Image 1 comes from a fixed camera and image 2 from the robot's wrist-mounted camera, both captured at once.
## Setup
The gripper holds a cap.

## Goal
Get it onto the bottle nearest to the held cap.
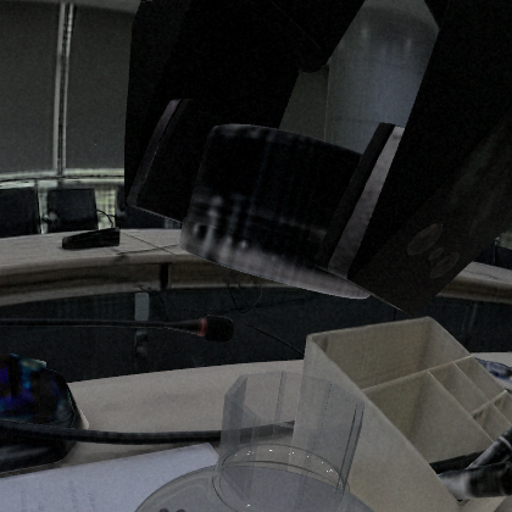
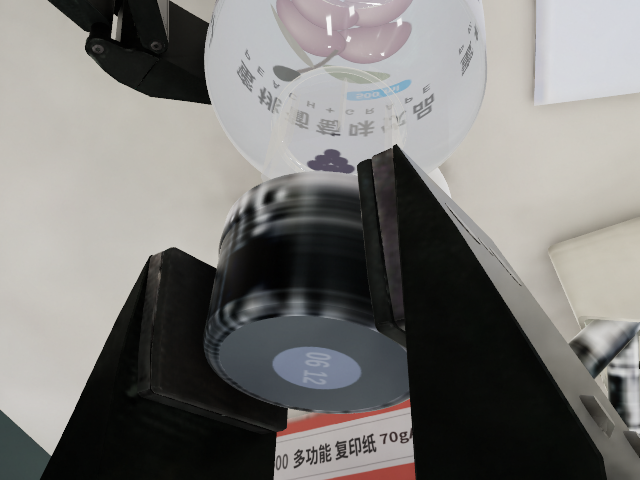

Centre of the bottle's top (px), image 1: (297, 398)
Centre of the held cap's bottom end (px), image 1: (275, 266)
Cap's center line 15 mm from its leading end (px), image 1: (298, 178)
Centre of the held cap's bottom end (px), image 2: (329, 246)
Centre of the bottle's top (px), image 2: (332, 185)
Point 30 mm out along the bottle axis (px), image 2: (320, 310)
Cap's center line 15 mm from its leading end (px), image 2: (319, 333)
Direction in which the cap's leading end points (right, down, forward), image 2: [0.10, -0.77, 0.62]
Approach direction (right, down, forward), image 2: [0.07, -0.68, 0.73]
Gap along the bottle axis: 23.3 mm
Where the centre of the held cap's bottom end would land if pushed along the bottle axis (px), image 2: (338, 155)
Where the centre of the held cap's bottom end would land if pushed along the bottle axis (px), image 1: (259, 395)
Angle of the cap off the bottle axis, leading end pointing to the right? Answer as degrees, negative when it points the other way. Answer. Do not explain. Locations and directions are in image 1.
-8
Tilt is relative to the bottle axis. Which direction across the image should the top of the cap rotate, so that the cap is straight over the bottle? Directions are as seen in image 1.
Left
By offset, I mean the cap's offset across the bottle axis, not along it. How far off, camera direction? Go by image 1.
1.5 mm too close to the camera.
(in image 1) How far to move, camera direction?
1.5 mm away from the camera.
